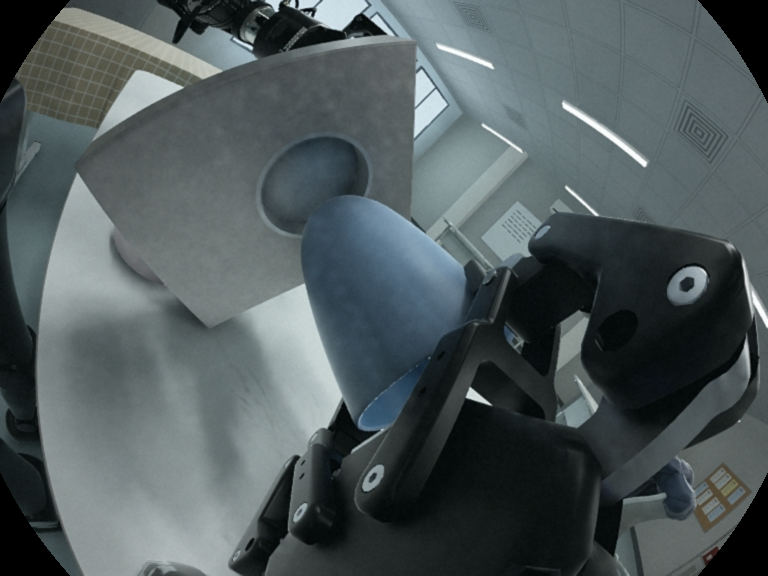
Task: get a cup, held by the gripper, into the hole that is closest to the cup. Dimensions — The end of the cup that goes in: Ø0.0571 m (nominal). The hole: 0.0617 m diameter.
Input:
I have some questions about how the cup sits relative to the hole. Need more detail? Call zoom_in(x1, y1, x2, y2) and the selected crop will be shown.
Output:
zoom_in(200, 20, 560, 380)
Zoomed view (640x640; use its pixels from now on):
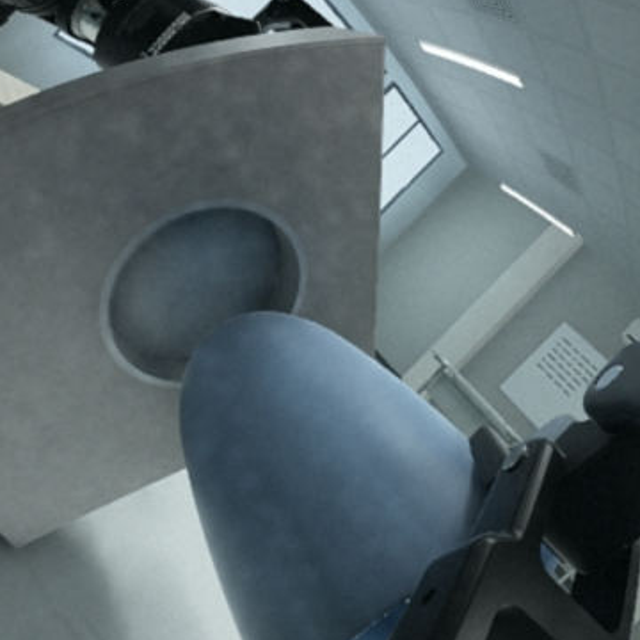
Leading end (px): [249, 371]
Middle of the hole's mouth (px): [208, 301]
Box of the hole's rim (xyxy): [108, 207, 300, 381]
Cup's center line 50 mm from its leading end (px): [313, 469]
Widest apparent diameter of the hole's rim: 204 px
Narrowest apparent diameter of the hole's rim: 160 px
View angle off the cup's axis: 41°
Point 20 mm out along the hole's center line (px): [231, 337]
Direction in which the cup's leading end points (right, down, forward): [-0.46, -0.68, 0.57]
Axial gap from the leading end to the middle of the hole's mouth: 3.2 mm
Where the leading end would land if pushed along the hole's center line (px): [245, 365]
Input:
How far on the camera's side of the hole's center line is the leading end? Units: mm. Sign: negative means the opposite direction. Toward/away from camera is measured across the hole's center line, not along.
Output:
-32.1
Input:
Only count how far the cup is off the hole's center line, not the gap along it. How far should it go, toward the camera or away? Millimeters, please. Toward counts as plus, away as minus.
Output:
+32.1 mm
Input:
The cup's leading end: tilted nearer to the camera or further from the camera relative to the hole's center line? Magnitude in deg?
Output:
Further, 5°
